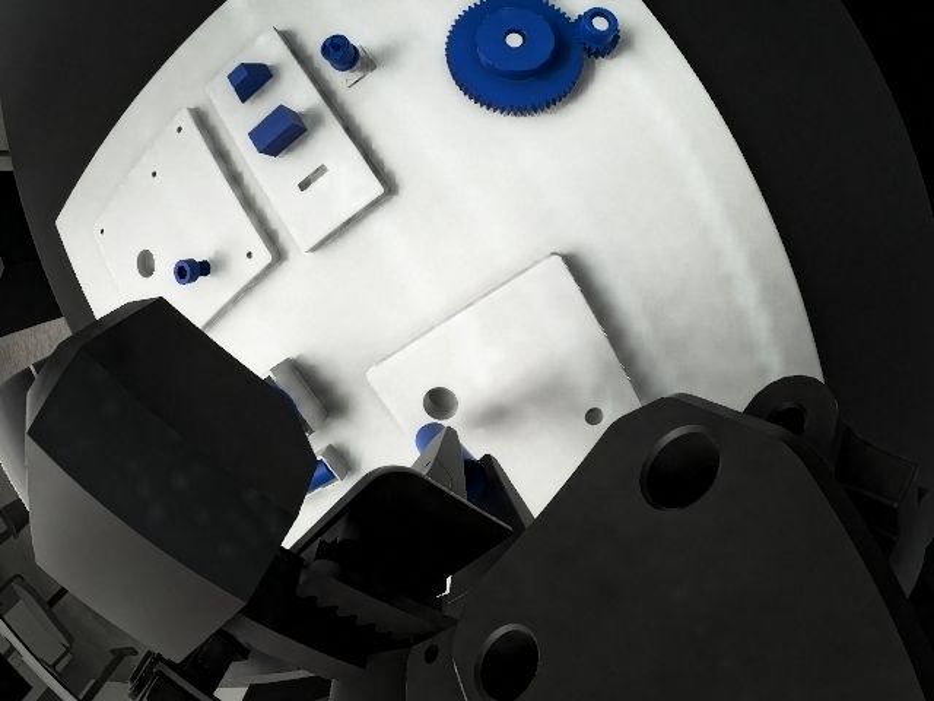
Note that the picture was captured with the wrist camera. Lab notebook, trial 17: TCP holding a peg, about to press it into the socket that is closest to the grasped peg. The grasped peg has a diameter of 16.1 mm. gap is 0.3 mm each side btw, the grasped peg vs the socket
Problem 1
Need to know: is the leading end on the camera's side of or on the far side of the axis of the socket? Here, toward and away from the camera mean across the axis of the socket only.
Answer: far side
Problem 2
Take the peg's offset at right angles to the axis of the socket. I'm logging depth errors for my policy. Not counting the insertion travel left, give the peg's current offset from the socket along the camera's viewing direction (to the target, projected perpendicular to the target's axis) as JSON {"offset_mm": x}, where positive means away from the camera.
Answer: {"offset_mm": 9.2}
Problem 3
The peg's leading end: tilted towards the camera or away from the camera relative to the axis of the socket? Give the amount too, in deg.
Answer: away, 17.2°
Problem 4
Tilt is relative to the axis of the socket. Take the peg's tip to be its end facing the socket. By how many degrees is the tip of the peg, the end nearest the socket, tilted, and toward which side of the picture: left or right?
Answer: 16.9° to the left
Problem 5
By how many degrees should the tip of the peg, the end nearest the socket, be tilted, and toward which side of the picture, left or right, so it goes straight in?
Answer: 16.9° to the right
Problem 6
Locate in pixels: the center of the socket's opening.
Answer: (440,404)
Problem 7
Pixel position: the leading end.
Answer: (432,439)
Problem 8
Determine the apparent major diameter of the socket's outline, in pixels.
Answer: 36 px
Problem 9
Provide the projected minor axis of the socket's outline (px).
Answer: 32 px
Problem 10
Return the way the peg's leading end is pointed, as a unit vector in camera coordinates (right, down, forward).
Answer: [-0.29, -0.09, 0.95]
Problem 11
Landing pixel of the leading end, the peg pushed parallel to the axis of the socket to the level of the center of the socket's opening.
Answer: (439,421)
